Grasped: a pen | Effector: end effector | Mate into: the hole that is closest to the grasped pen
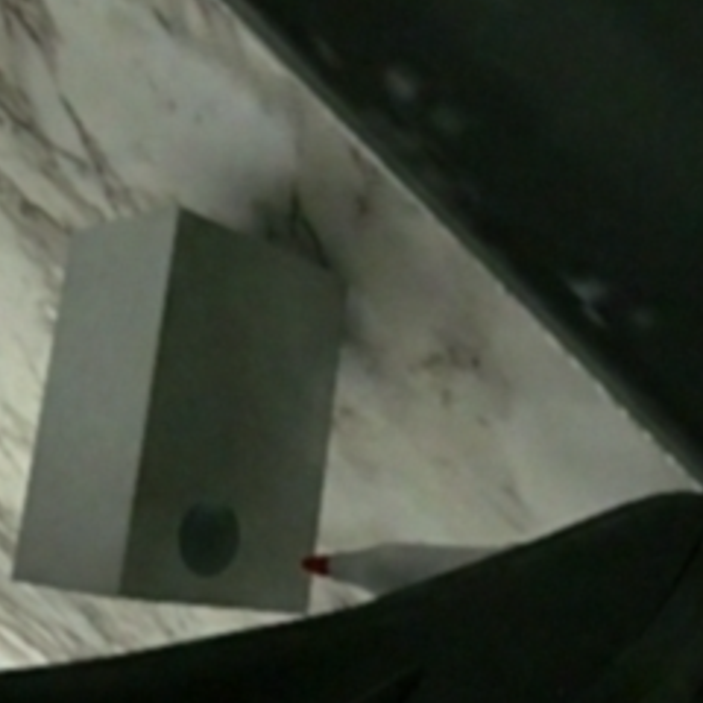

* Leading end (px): [303, 563]
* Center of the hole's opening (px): [209, 537]
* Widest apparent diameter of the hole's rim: 80 px
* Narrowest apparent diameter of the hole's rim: 60 px
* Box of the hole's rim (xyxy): [178, 498, 239, 577]
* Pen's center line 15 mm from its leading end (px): [379, 570]
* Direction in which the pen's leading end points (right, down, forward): [-0.72, 0.05, 0.69]
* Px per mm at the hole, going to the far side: 4.9
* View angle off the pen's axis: 46 degrees

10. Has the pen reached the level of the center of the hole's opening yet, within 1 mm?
No
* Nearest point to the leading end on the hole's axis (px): [276, 544]
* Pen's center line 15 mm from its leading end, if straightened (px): [378, 572]
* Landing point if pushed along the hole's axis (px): [236, 556]

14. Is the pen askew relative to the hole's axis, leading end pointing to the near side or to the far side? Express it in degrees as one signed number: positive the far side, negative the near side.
0

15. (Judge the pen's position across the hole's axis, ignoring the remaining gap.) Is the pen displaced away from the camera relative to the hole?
Yes

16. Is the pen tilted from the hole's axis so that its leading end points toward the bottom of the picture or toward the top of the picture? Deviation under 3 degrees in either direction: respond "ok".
ok
